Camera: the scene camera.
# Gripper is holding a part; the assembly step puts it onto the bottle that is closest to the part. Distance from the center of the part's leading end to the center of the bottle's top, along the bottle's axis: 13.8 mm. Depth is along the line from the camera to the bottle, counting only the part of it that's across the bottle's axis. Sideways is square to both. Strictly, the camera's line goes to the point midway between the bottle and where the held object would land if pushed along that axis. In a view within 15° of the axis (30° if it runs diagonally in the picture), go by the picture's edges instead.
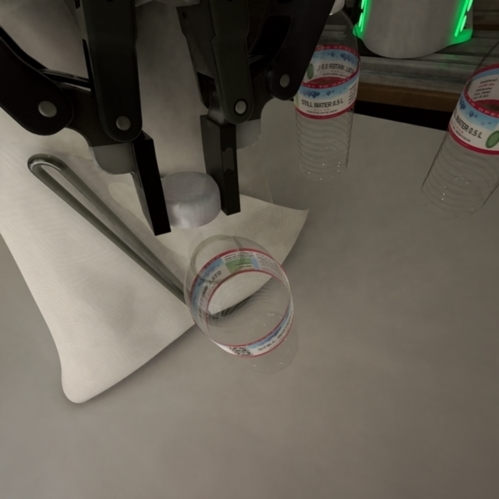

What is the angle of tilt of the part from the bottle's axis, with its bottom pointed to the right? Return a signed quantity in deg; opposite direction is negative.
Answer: -18
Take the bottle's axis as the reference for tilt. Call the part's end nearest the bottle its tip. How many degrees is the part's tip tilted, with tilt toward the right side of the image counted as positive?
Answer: -18°
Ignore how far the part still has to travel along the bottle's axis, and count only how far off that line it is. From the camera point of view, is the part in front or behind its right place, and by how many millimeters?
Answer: Behind, 14.9 mm
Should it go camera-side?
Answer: Yes.
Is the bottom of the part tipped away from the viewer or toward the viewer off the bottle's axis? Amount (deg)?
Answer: Toward, 7°
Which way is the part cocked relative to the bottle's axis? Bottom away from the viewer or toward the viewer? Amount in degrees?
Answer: Toward, 7°
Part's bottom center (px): (189, 208)
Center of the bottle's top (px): (211, 247)
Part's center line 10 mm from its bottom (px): (187, 189)
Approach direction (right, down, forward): [0.19, 0.49, 0.85]
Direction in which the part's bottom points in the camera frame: [-0.03, 0.71, 0.70]
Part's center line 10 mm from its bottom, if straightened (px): (181, 194)
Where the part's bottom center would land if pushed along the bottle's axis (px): (199, 225)
